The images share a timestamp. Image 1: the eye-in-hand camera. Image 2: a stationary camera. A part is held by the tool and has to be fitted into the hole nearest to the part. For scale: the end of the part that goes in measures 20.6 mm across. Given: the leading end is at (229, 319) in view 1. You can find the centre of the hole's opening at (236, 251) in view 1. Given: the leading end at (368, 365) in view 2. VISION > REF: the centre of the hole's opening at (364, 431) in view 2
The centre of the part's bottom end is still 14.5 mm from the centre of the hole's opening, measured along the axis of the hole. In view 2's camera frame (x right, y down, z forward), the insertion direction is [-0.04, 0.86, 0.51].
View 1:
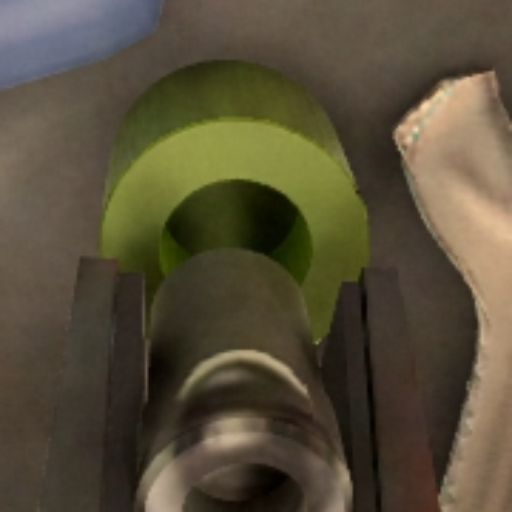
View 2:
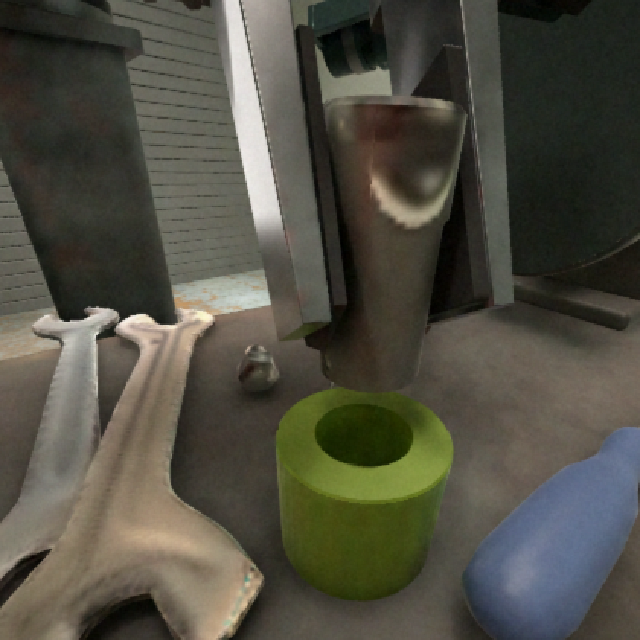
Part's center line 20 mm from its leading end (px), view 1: (236, 394)
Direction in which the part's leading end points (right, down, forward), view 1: [-0.11, -0.48, 0.87]
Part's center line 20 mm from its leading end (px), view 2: (377, 269)
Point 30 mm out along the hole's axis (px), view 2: (375, 300)
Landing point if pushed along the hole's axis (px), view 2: (363, 421)
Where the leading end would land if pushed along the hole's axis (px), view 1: (224, 274)
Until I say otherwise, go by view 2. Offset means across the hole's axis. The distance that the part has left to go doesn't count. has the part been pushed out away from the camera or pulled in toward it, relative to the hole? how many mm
pushed out away from the camera, 3.8 mm
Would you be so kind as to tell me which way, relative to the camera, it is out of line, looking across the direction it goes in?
Away from the camera
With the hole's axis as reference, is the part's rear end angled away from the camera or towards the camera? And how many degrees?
0.6 deg towards
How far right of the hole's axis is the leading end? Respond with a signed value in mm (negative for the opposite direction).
-0.2
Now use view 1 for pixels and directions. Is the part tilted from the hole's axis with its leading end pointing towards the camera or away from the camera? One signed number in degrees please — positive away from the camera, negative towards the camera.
0.6
